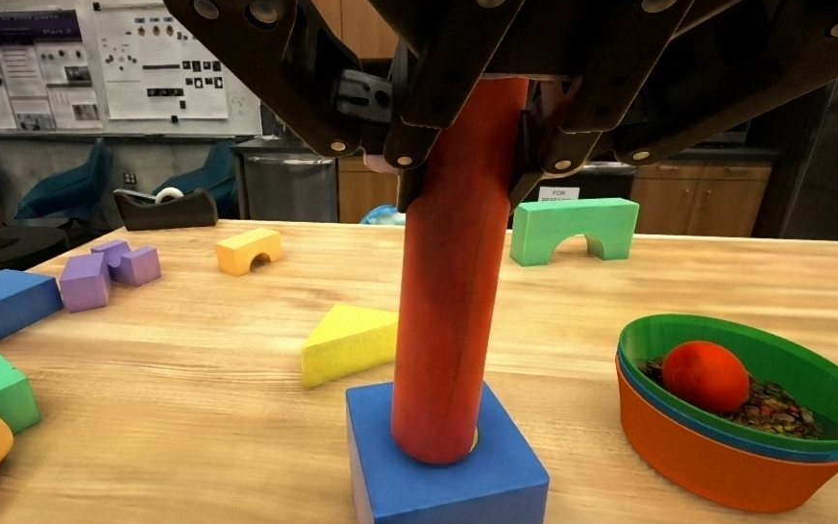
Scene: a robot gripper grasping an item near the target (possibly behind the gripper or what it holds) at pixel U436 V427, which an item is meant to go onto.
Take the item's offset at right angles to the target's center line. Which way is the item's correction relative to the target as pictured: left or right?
Right
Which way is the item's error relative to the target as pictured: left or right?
Left
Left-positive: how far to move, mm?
-2.0 mm
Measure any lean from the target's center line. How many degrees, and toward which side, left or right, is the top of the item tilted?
3 degrees, right
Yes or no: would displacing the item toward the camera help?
No
